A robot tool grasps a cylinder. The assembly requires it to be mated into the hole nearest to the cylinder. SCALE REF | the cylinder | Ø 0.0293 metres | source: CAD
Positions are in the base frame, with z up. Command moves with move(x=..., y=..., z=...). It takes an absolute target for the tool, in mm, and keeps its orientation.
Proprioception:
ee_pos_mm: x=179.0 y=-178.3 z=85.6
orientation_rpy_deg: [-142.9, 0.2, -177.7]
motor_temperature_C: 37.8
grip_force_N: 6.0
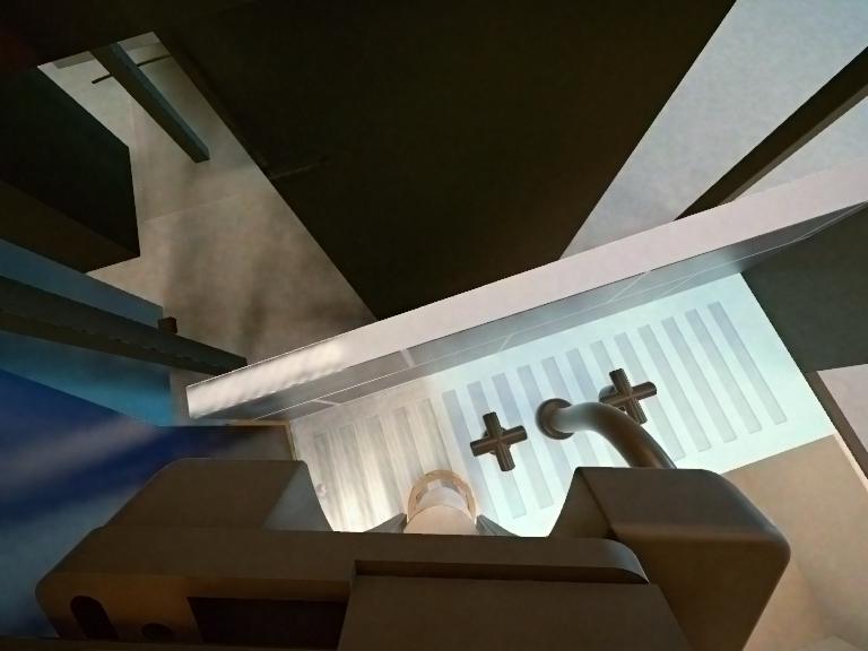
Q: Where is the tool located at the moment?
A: x=179.0 y=-178.3 z=85.6
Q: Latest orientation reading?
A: [-142.9, 0.2, -177.7]
